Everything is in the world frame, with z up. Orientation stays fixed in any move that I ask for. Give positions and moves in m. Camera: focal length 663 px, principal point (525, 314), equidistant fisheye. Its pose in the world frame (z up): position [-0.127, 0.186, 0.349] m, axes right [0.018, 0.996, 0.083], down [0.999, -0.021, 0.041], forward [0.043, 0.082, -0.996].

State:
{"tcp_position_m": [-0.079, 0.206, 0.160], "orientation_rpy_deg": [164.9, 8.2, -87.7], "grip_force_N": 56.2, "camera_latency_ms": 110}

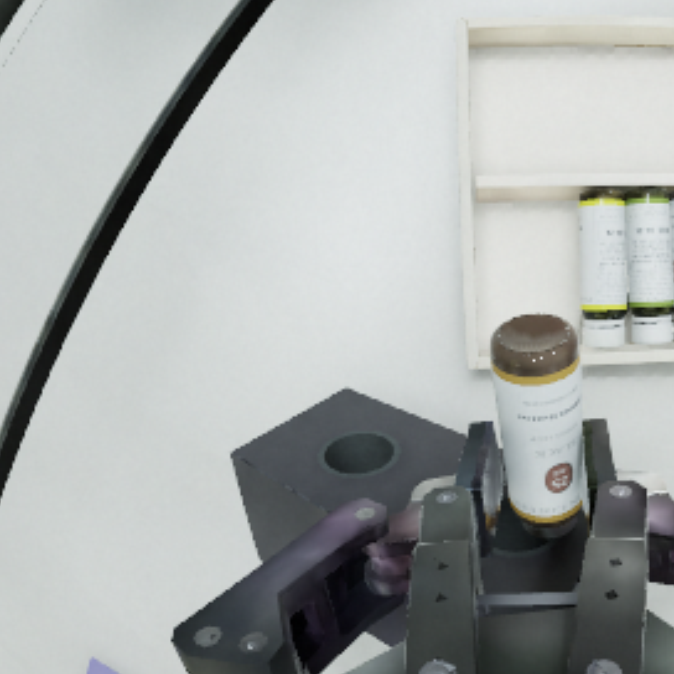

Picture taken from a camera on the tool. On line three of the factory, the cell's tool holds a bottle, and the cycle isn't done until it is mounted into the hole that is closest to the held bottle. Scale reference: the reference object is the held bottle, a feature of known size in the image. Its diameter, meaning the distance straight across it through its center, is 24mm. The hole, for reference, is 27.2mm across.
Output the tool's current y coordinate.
0.206 m

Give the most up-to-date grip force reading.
56.2 N

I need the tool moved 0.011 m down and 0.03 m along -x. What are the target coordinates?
[-0.109, 0.206, 0.149]
